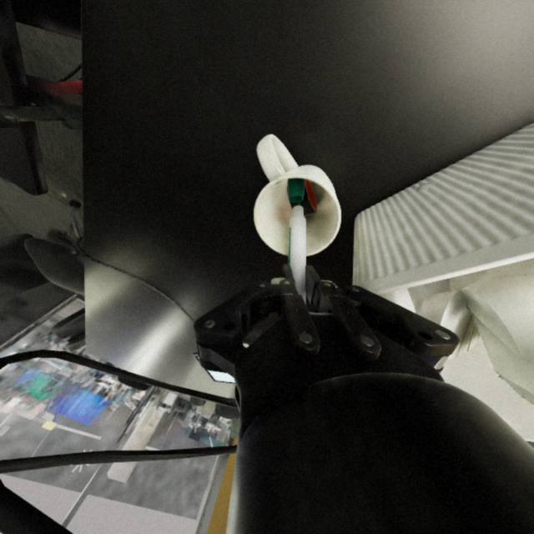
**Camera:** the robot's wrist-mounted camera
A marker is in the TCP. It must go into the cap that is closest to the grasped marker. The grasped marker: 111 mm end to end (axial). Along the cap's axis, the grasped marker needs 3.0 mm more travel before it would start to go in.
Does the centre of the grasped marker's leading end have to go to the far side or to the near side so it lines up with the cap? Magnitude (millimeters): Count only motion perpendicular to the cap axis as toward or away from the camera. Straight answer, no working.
1.8 mm to the near side
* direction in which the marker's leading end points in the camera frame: [0.06, -0.97, 0.22]
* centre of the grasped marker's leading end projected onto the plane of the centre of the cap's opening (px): [298, 199]
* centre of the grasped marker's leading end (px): [298, 202]
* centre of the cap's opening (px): [295, 199]
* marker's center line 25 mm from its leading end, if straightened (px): [297, 224]
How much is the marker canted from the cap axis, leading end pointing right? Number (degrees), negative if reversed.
-1
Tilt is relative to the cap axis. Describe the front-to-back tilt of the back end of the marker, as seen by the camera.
Leaning toward the camera
